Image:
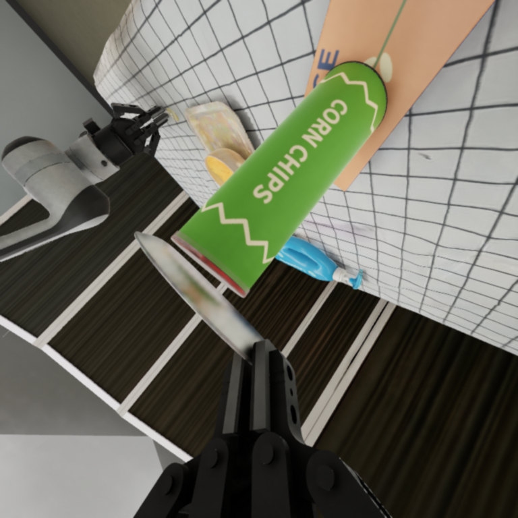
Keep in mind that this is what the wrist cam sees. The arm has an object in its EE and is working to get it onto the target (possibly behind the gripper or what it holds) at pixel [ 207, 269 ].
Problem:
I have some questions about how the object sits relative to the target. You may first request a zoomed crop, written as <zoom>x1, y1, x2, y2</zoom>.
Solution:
<zoom>130, 190, 330, 390</zoom>
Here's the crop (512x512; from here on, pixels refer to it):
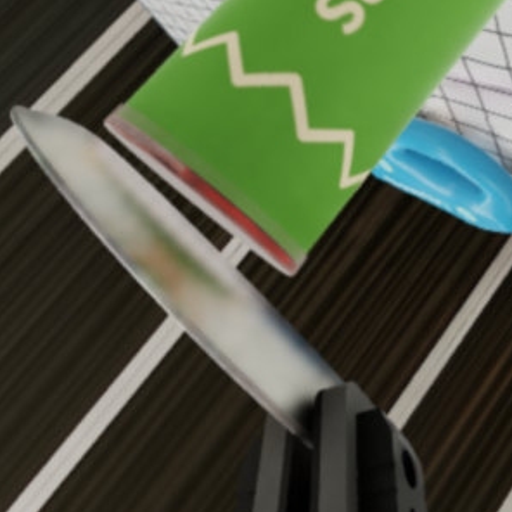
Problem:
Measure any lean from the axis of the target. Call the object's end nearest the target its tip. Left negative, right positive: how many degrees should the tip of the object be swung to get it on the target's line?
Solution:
-6.3°
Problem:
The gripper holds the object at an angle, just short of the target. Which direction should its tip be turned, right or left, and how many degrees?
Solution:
Left, 6.3 degrees
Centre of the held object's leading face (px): (228, 265)
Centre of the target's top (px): (199, 204)
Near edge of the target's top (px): (195, 195)
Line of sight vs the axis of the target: 88.1 deg
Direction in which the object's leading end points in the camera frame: [0.69, -0.69, 0.21]
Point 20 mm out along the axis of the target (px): (151, 259)
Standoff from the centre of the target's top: 8.4 mm
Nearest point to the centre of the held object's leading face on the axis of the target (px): (179, 226)
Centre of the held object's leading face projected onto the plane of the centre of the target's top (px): (247, 243)
